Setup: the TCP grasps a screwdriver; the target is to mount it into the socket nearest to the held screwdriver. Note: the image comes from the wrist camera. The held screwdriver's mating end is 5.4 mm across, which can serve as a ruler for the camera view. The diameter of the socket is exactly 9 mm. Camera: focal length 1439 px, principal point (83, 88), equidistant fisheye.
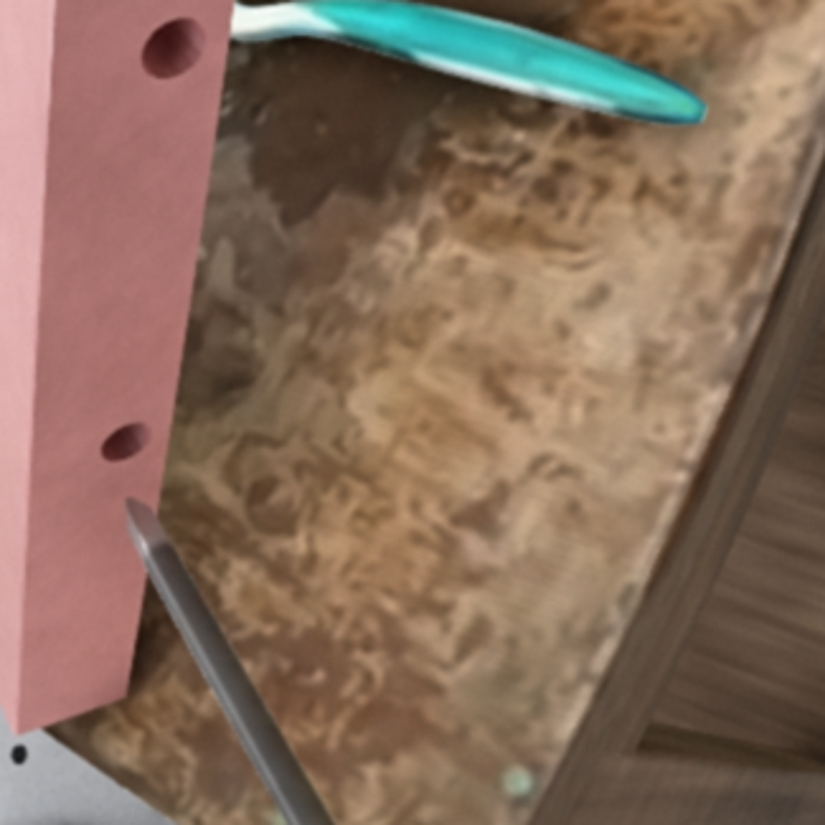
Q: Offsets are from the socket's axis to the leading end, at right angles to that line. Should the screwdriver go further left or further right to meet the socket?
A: right
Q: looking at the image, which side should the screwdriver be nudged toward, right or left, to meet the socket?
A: right
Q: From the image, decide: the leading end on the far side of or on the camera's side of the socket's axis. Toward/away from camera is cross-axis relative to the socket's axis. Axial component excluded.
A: Far side
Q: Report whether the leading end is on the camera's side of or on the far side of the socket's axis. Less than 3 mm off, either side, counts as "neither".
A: Far side
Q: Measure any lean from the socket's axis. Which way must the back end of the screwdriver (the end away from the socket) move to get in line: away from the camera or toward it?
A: Away from the camera
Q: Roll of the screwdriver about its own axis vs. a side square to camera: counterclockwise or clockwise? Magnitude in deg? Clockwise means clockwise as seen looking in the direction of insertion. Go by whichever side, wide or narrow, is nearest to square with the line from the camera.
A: Hard to tell from this view: probably between 41 degrees clockwise and 8 degrees clockwise. A closer look or another angle would help.
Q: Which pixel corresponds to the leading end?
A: (128, 499)
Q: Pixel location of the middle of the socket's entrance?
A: (126, 442)
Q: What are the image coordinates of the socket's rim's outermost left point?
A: (101, 456)
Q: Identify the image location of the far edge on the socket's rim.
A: (134, 455)
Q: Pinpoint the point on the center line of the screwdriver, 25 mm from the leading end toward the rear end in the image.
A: (187, 606)
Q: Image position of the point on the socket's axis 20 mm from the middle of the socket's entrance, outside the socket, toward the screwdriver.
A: (183, 537)
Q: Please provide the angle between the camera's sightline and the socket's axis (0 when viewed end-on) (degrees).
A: 57
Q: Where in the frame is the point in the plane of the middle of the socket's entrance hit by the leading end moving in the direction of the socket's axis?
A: (111, 470)
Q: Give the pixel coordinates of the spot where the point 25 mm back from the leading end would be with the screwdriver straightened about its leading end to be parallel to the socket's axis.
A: (200, 622)
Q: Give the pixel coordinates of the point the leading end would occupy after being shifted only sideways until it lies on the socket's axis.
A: (143, 470)
